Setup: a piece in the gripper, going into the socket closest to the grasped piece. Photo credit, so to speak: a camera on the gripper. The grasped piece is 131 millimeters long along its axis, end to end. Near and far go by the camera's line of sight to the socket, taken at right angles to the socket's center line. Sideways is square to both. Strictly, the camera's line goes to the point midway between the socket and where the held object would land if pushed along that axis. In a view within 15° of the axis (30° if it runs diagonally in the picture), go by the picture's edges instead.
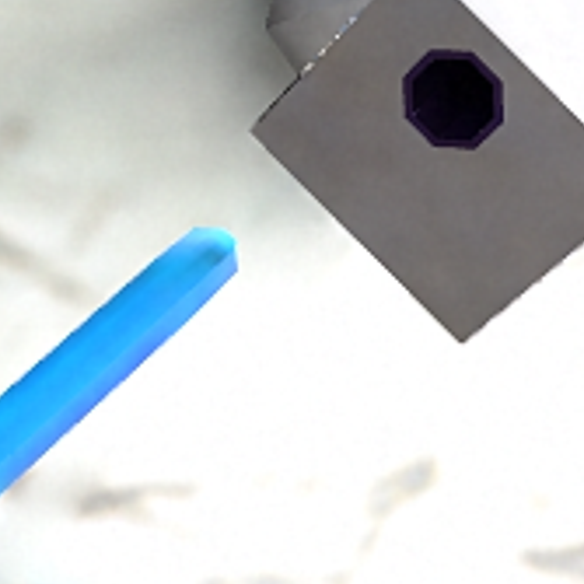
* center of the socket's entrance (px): (452, 99)
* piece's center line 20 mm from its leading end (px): (106, 349)
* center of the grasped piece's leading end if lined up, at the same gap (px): (299, 249)
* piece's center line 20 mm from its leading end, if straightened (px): (107, 352)
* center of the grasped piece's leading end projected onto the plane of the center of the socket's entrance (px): (378, 98)

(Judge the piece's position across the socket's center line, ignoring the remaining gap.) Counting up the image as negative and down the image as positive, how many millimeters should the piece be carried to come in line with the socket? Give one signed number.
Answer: +4.9 mm

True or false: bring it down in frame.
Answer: True

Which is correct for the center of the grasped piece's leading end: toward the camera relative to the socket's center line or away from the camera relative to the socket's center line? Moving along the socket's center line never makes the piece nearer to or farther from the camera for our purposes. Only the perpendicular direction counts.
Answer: away

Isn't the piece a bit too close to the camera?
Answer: No

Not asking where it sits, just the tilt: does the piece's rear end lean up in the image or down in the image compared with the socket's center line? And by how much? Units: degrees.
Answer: up, 1 degree

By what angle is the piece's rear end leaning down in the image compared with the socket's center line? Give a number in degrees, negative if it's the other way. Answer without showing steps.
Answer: -1
